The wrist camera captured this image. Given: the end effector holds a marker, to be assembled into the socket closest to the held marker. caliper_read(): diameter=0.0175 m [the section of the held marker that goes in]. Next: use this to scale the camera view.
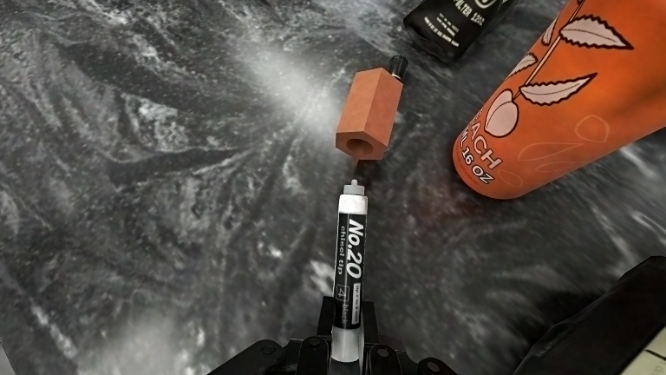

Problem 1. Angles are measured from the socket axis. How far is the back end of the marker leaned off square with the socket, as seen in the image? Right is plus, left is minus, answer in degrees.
12.7°
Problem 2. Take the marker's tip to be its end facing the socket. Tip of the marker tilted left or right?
Left
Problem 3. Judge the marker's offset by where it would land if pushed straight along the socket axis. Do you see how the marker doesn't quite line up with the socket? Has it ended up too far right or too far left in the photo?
It's ended up too far right.
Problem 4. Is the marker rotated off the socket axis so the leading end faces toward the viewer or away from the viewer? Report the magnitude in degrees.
Toward, 14.8°
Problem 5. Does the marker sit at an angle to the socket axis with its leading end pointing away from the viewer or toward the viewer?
Toward
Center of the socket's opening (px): x=359, y=146
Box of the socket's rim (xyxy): [345, 138, 373, 154]
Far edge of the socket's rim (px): x=357, y=153
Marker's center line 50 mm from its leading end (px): x=349, y=261
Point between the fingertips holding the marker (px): x=346, y=316
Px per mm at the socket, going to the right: 1.5
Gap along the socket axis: 23 mm
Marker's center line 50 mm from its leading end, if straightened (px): x=331, y=259
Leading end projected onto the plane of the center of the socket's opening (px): x=363, y=147
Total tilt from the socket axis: 19.4°
